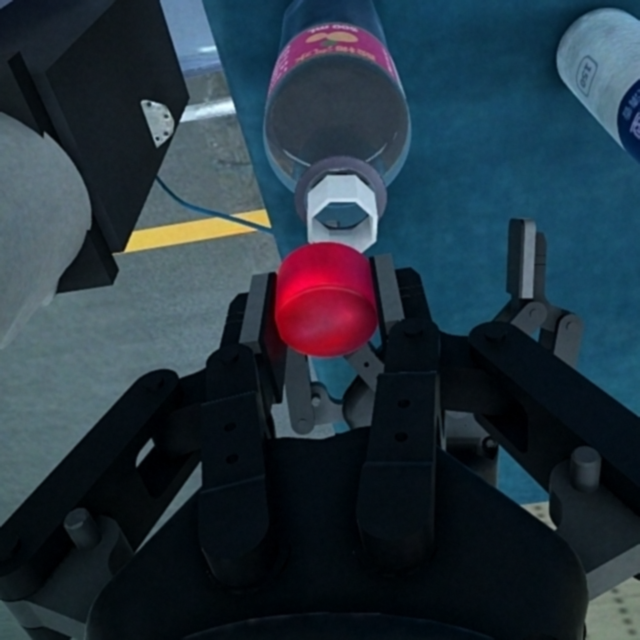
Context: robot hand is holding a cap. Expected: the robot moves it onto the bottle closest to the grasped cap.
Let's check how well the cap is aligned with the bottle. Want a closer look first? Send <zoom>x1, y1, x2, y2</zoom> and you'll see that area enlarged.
<zoom>190, 120, 420, 350</zoom>
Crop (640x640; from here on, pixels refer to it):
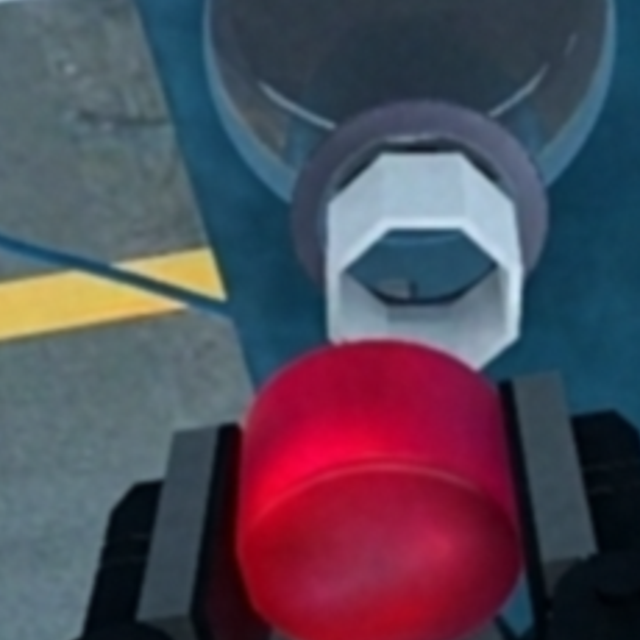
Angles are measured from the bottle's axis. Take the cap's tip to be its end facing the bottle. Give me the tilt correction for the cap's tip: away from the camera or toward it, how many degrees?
Away from the camera, 4°
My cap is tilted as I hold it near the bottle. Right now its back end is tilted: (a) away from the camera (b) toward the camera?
a
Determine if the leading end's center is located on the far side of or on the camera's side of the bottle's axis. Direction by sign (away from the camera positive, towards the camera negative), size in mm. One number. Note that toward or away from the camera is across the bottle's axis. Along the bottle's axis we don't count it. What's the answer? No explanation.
+4.4
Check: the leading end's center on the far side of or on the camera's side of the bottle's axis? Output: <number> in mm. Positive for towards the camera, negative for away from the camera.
-4.4
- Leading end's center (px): (377, 449)
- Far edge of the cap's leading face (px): (382, 548)
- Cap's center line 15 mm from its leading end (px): (380, 541)
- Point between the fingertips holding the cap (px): (382, 504)
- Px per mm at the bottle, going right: 8.5
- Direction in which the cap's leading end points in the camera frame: [-0.01, -0.68, 0.73]
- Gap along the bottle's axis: 23.1 mm
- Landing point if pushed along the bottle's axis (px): (375, 337)
